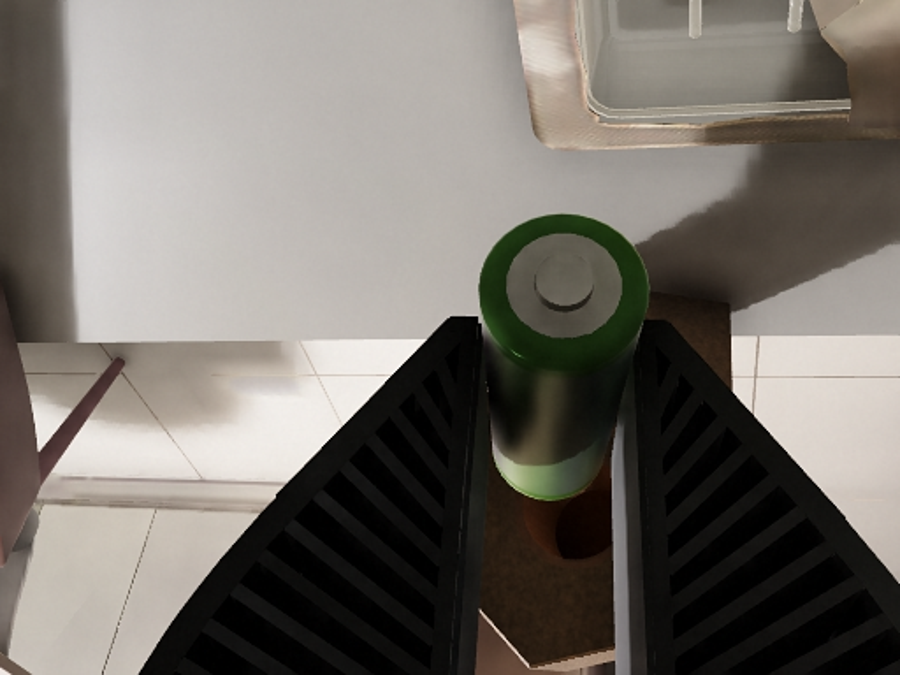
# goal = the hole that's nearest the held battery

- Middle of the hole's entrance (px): [574, 506]
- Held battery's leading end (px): [548, 446]
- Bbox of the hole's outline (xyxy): [523, 455, 626, 559]
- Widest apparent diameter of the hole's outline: 105 px
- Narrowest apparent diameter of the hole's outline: 103 px
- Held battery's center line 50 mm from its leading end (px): [564, 279]
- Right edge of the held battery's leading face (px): [604, 446]
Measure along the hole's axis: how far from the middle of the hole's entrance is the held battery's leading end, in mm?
Hard to tell when looking along the axis: probably 12 to 29 mm. A side view would help.
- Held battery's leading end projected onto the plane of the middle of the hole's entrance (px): [576, 481]
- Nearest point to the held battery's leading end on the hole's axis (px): [546, 476]
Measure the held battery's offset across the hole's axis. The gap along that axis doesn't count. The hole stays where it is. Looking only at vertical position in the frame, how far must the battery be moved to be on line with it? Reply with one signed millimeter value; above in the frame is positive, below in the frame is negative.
-4 mm
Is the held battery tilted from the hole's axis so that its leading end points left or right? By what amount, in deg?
Left, 11 degrees
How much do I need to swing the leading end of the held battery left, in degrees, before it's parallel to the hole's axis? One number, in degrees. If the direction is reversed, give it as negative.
-11
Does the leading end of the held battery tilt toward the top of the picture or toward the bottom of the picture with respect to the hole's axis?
Down
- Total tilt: 12 degrees
